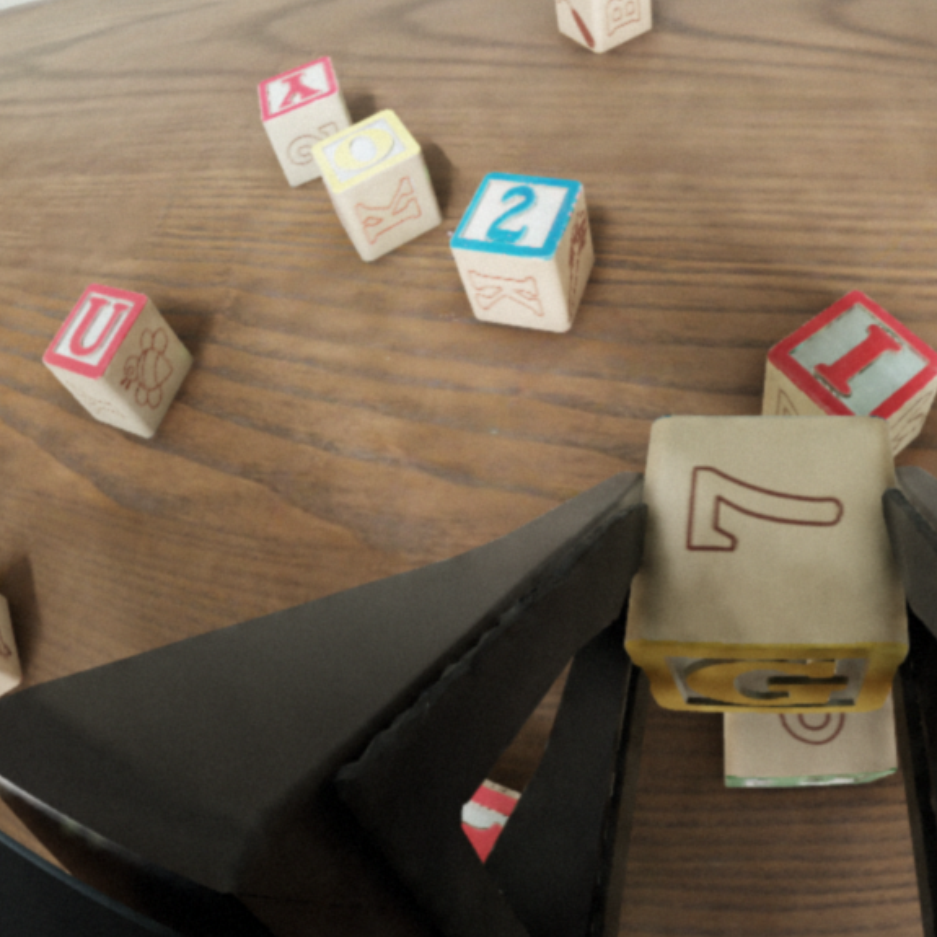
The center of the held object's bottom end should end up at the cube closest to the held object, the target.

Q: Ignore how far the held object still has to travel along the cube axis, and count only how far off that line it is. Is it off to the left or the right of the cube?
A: left

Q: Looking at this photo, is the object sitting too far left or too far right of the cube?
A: It's sitting too far left.

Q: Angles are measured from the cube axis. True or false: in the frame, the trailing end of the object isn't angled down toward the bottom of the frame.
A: True

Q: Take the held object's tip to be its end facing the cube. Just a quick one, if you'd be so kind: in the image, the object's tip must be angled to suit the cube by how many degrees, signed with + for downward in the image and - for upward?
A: -5°

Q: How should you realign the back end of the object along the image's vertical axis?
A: Tilt it down

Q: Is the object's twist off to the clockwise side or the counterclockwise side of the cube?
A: clockwise

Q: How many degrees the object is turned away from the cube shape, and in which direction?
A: 2° clockwise

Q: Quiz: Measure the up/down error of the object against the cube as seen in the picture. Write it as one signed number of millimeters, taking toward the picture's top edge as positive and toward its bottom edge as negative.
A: +7.2 mm

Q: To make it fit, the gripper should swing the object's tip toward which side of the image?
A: Left
